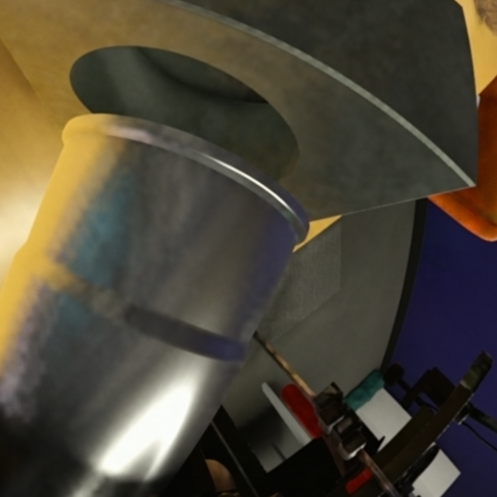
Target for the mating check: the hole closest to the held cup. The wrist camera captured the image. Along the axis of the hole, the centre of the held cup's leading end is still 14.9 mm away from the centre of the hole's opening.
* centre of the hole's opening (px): [180, 125]
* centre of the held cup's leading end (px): [185, 184]
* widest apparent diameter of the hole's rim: 246 px
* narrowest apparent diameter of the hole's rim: 102 px
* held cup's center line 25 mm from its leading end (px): [139, 286]
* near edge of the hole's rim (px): [200, 60]
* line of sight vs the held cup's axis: 75.6°
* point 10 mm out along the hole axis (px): [165, 160]
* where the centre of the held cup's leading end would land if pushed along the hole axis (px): [207, 128]
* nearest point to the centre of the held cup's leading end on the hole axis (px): [158, 178]
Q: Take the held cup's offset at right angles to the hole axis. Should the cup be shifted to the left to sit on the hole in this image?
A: Yes
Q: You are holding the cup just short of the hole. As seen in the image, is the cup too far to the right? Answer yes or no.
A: Yes
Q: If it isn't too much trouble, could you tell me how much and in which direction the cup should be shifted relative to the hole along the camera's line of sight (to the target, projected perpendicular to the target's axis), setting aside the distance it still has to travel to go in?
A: 4.7 mm away from the camera
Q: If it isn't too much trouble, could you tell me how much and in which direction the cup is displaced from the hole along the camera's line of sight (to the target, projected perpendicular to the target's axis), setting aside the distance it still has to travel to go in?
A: 4.7 mm toward the camera
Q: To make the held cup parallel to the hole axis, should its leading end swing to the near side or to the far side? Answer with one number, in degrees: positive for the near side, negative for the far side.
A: -0.5
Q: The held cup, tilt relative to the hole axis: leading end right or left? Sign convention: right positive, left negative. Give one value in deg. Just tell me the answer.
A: 0.7
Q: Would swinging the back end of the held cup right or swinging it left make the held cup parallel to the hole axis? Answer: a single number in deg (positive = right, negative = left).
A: 0.7
